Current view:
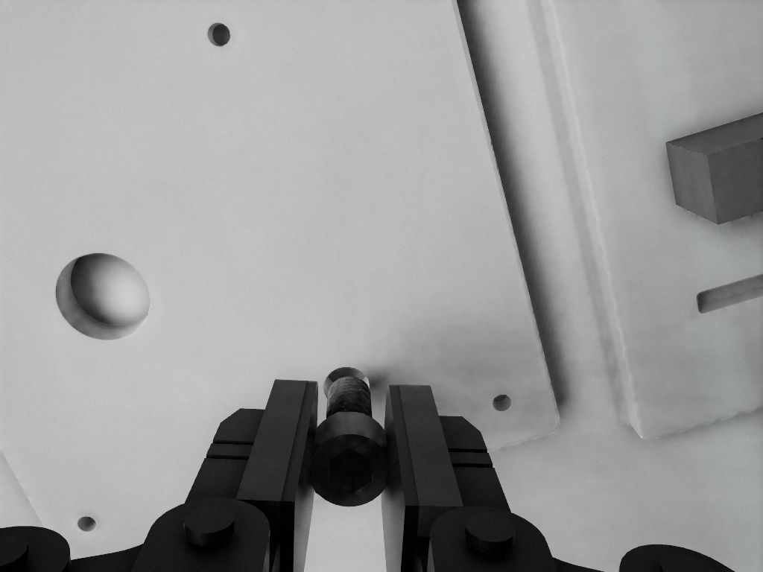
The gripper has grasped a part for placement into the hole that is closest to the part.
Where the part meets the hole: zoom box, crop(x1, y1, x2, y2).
crop(250, 320, 440, 510)
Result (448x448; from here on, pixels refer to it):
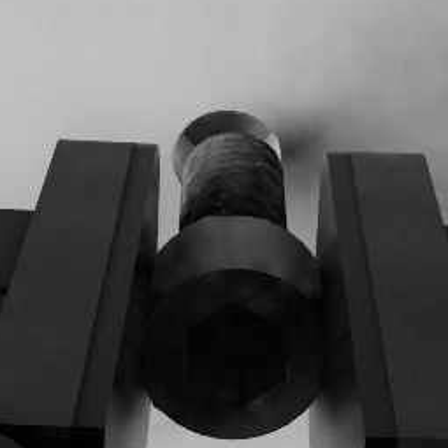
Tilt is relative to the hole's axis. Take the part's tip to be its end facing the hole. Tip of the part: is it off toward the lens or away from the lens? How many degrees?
Away from the lens, 3°
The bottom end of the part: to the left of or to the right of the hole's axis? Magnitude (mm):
Right, 0.5 mm
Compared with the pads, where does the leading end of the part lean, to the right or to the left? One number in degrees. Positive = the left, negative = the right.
1
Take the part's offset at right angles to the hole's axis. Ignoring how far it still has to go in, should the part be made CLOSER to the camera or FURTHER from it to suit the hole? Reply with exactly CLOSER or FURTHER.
FURTHER
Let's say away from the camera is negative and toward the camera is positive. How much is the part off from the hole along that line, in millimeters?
+1.5 mm
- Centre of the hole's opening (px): (227, 159)
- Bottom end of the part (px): (232, 175)
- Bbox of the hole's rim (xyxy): [174, 111, 280, 206]
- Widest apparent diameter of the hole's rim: 106 px
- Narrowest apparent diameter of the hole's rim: 94 px
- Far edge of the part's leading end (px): (232, 221)
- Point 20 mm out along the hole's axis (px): (227, 283)
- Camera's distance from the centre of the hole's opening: 14.3 cm
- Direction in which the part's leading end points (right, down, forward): [-0.05, -0.27, 0.96]
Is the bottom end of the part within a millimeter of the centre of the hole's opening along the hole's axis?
No
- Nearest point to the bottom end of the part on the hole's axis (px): (227, 192)
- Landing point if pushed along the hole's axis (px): (232, 143)
